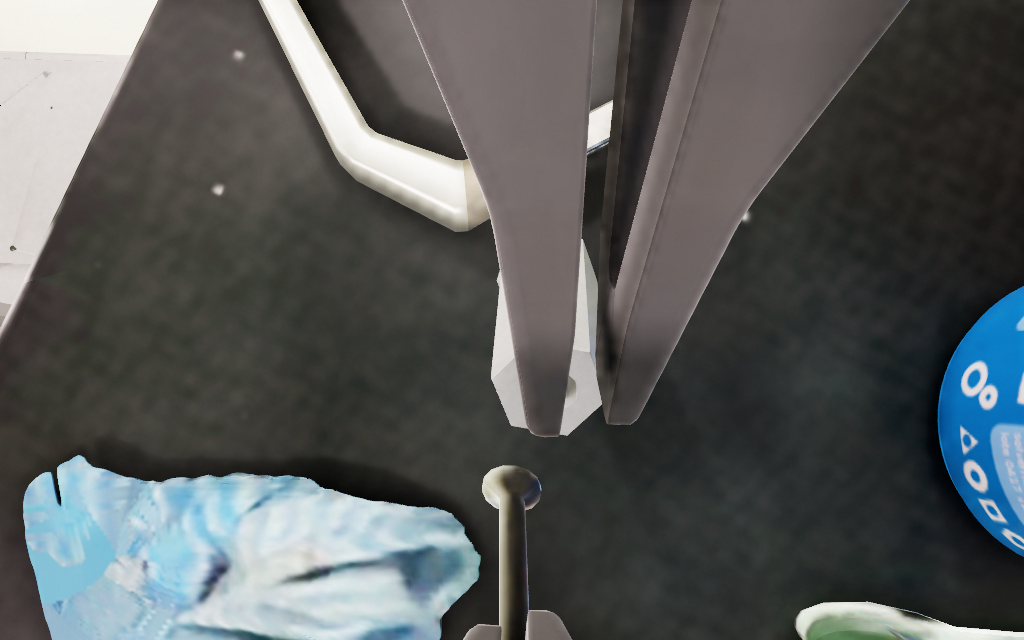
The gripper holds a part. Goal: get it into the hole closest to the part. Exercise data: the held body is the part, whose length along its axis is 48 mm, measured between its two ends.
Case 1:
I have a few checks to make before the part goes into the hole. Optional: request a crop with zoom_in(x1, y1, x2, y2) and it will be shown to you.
zoom_in(350, 230, 750, 630)
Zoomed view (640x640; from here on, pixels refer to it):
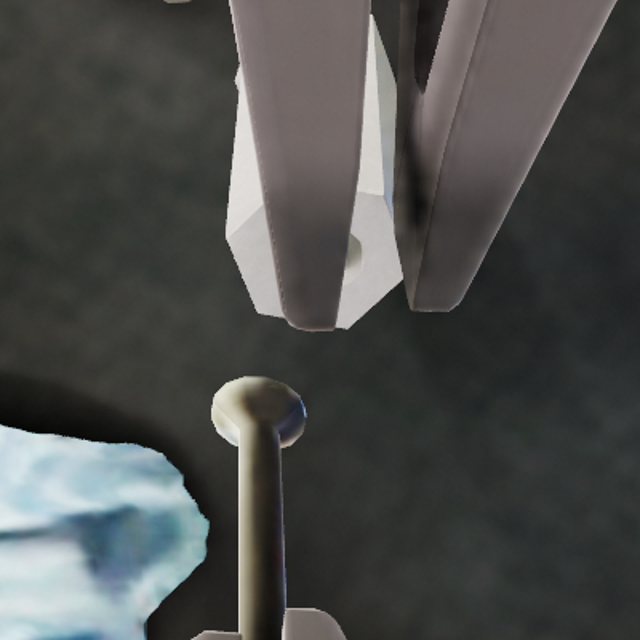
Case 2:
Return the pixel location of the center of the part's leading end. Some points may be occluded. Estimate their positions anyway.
(258, 408)
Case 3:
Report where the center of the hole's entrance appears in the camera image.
(318, 255)
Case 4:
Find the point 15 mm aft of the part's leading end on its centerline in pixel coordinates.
(254, 526)
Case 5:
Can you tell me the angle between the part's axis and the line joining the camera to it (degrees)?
37.2
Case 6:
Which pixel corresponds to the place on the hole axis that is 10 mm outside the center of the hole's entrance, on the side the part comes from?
(318, 312)
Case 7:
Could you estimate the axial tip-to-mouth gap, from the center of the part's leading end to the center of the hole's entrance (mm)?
28
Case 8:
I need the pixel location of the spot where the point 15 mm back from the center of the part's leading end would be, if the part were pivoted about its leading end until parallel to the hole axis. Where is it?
(252, 529)
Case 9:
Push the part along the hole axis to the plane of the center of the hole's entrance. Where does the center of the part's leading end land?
(268, 232)
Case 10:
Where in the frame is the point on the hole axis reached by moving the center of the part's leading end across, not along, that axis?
(318, 433)
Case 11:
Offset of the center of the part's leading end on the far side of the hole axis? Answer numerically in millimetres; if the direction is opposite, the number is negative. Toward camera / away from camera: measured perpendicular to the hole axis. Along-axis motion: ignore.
-3
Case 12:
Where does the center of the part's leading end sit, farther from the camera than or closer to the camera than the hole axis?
closer
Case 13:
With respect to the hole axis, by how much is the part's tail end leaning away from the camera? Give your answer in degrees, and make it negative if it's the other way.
-0.8
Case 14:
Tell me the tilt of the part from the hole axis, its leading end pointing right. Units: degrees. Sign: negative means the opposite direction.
-0.6
